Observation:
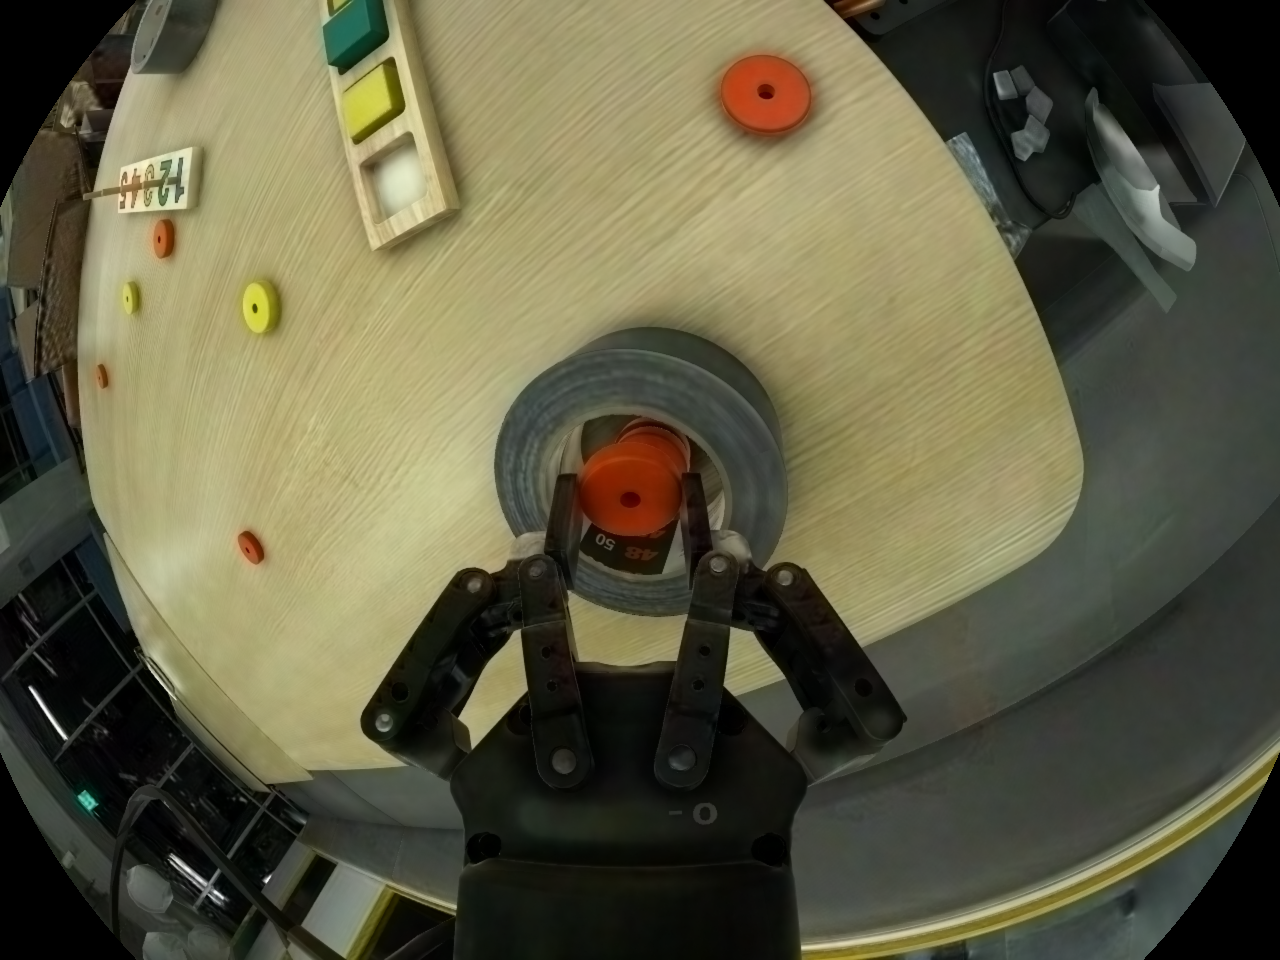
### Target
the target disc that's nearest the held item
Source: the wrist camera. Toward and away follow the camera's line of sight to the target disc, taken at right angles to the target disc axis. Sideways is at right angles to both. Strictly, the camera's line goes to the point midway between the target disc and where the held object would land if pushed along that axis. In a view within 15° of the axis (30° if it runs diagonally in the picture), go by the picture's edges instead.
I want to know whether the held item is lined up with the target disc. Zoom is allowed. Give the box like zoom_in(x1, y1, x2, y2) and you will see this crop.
zoom_in(530, 260, 800, 530)
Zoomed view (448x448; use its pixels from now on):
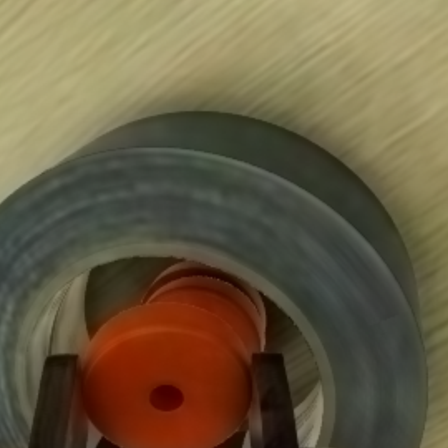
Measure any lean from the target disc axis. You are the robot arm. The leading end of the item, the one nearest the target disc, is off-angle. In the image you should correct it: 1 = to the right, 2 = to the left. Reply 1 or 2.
1
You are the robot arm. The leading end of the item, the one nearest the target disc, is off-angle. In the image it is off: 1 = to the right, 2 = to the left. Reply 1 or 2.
2
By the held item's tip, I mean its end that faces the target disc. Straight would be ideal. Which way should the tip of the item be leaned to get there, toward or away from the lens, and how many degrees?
Away from the lens, 3.7°
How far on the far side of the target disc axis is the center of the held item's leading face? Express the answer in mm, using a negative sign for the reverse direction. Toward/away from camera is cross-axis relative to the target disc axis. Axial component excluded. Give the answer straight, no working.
-14
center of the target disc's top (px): (194, 349)
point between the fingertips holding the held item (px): (166, 379)
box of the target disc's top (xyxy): [132, 288, 260, 405]
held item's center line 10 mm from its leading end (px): (166, 397)
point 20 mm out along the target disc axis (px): (178, 383)
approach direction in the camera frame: [0.22, -0.45, 0.87]
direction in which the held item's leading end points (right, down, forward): [-0.01, -0.60, 0.80]
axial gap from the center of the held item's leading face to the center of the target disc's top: 40 mm
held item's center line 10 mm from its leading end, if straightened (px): (155, 390)
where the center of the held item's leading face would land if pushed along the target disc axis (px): (203, 301)
